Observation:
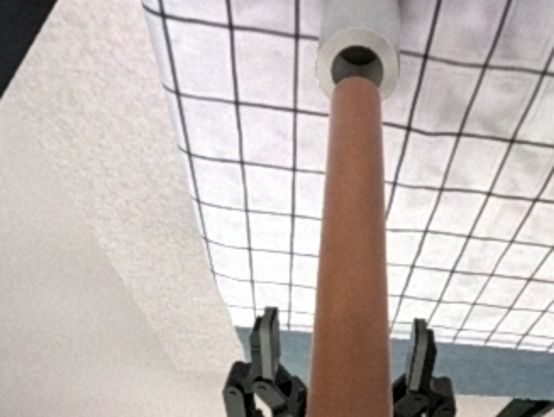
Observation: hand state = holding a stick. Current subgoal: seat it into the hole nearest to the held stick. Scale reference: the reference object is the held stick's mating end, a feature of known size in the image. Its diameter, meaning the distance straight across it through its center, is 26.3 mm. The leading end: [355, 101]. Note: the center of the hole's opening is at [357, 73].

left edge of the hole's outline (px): [330, 70]

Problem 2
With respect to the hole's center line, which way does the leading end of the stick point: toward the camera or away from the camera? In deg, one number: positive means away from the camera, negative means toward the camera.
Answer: 7

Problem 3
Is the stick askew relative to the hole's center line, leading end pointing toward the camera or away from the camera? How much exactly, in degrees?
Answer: away, 7 deg

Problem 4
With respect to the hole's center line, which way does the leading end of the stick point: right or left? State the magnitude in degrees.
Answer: left, 1 deg

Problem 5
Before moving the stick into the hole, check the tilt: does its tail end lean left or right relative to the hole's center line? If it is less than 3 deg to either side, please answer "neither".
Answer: neither

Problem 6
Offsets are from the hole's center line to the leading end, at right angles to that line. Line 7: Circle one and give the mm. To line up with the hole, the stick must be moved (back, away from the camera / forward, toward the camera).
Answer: Forward, toward the camera, 4 mm
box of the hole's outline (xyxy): [330, 45, 383, 98]
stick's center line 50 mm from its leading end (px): [354, 159]
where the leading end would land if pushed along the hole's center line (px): [357, 80]
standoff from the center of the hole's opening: 17 mm
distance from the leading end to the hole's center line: 4 mm
